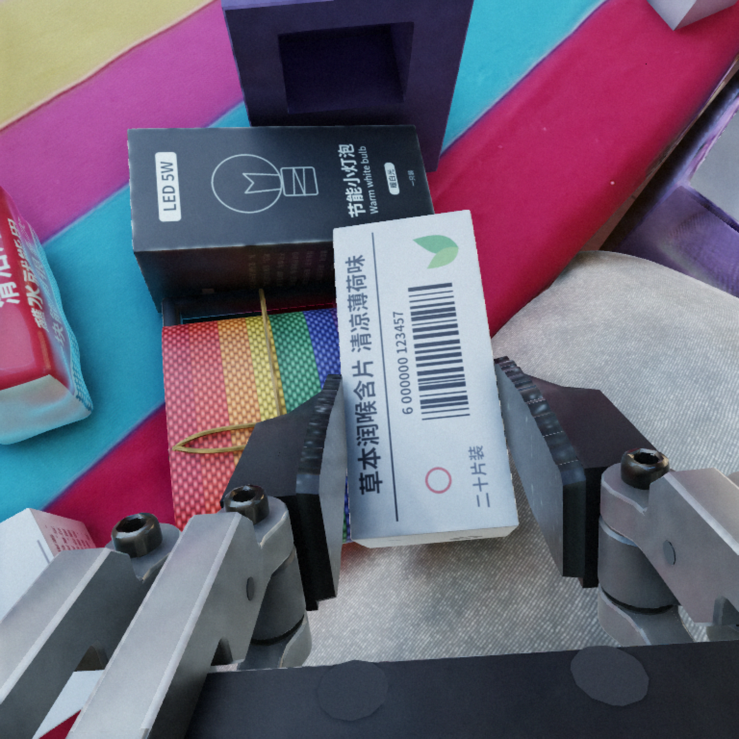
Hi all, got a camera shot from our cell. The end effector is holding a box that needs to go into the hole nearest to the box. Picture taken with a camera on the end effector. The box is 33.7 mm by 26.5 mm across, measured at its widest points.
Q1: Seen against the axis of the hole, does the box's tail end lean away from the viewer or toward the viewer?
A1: Toward
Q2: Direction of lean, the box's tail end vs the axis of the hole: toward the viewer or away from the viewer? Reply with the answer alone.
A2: Toward
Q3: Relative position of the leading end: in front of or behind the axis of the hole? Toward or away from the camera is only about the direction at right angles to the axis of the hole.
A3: Behind
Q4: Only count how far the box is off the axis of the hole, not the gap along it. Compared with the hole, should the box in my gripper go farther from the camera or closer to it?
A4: It should go closer to the camera.
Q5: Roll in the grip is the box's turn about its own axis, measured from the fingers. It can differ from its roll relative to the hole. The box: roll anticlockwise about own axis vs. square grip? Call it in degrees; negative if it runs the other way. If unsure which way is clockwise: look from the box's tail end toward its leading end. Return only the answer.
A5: +3
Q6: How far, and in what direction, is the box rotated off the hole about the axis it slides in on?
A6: 9 degrees counterclockwise
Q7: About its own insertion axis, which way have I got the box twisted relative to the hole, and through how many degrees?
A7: Counterclockwise, through 9 degrees.
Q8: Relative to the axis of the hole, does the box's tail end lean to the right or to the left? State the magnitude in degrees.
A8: Left, 4 deg
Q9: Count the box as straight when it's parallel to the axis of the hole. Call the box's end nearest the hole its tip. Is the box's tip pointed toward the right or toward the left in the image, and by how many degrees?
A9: Toward the right, 4°
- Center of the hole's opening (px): (346, 71)
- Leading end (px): (404, 246)
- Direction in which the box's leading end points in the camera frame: [-0.07, -0.93, 0.35]
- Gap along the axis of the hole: 51.8 mm
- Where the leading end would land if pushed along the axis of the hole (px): (374, 87)
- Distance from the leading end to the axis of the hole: 10.5 mm
